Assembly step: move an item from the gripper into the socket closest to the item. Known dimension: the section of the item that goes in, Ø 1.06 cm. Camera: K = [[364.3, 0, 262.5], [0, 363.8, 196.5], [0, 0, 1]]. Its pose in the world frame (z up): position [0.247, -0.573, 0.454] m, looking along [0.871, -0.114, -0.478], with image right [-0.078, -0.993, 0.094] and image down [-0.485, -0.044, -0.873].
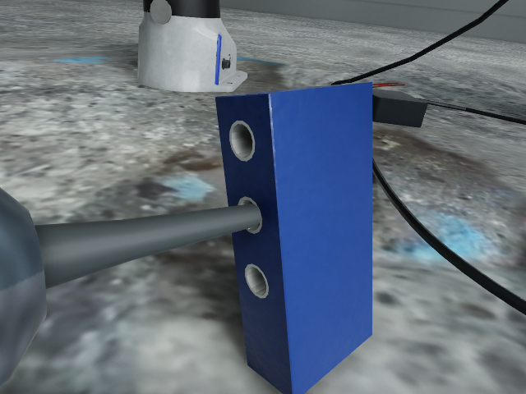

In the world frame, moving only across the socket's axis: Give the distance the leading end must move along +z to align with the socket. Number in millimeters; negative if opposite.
-4
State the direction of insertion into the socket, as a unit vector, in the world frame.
[0.60, -0.80, 0.00]
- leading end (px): (253, 215)
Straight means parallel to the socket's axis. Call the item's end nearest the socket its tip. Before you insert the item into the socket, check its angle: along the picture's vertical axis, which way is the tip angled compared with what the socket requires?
Down
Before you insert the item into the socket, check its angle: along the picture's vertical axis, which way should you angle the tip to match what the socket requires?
Up
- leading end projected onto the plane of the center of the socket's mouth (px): (260, 212)
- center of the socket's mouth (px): (249, 215)
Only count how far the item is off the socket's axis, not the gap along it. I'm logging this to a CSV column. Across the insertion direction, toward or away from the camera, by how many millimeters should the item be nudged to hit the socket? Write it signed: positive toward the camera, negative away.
-7
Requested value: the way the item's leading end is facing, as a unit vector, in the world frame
[0.54, -0.83, -0.12]
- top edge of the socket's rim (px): (243, 200)
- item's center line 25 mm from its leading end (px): (184, 228)
